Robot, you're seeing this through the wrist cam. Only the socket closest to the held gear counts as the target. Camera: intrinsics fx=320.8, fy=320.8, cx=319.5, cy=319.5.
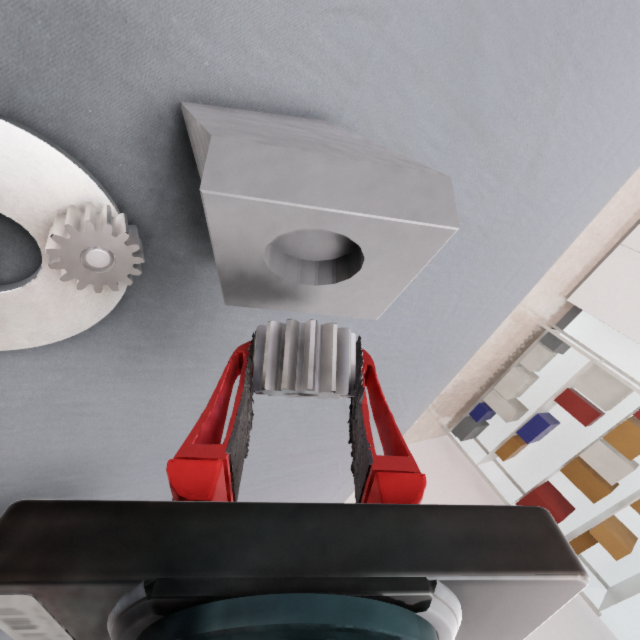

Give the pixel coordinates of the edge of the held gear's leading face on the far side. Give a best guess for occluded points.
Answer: [305, 344]
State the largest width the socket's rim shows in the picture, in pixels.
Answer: 100
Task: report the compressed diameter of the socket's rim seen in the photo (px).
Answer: 56
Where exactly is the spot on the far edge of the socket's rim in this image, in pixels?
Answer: [312, 285]
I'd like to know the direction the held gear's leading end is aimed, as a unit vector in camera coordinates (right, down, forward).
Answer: [0.04, -0.95, 0.30]
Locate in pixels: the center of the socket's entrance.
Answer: [314, 261]
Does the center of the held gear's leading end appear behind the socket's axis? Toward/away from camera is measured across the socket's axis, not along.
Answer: yes
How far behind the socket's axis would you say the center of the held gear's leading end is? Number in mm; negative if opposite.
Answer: 2.5
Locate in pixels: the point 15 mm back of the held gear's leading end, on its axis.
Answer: [303, 368]
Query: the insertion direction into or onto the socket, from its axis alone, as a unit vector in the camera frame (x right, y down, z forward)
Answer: [0.03, -0.92, 0.39]
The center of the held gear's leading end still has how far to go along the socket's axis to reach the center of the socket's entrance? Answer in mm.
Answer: 34.7 mm
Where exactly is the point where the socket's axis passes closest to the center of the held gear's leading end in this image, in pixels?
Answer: [311, 331]
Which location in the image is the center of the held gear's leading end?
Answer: [305, 333]
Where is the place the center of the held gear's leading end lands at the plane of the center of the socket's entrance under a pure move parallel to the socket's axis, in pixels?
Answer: [308, 264]
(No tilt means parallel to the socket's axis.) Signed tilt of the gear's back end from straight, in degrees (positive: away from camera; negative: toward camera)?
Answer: +5°
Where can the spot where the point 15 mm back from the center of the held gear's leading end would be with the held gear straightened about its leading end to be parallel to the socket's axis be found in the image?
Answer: [304, 368]
